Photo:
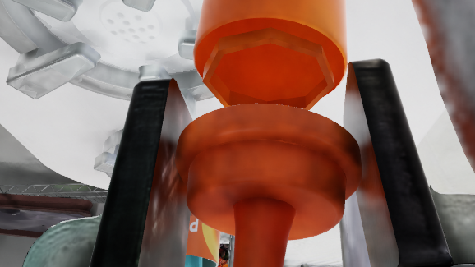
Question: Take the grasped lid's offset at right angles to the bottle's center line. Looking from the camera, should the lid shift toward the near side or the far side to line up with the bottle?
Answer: Far side

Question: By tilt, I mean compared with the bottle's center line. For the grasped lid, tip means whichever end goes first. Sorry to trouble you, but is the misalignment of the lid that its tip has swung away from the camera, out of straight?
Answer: Yes

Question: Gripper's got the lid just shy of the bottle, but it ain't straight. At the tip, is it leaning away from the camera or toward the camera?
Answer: Away
